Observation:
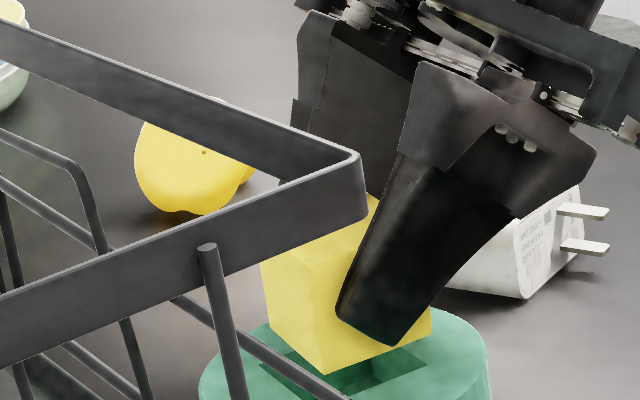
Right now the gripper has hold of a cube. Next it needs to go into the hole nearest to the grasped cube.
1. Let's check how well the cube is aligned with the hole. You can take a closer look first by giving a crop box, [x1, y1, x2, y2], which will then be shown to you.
[190, 80, 510, 400]
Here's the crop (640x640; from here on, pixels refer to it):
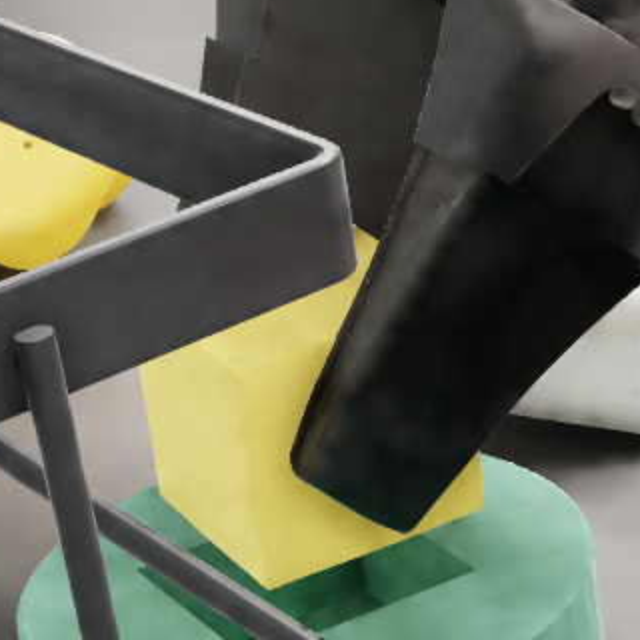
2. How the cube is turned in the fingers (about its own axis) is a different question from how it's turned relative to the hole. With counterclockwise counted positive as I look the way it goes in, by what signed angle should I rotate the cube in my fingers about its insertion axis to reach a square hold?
4.3°
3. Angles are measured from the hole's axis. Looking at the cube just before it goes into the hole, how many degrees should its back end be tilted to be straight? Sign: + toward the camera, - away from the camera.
-3.4°
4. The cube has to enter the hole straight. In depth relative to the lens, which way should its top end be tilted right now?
Away from the lens
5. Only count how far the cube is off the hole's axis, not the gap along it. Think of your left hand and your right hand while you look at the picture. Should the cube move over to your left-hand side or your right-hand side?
It should move over to the left-hand side.
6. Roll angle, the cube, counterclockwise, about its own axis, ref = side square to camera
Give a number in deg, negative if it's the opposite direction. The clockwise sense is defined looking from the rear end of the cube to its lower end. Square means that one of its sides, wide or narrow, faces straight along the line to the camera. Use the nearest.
24.4
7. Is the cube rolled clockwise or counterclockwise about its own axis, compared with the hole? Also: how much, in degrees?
Clockwise, 1.5°
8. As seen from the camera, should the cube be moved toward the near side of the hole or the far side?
near
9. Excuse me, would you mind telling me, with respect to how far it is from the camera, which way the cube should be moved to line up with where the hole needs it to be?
Nearer the camera
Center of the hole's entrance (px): (302, 569)
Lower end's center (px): (320, 503)
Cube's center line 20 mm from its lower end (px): (302, 378)
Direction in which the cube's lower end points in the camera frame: [0.13, 0.90, 0.42]
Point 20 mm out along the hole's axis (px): (282, 442)
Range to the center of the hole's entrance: 47.6 cm
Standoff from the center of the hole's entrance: 7.5 mm
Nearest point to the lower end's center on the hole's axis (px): (295, 522)
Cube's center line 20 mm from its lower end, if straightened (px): (300, 375)
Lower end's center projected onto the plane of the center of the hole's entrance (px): (328, 550)
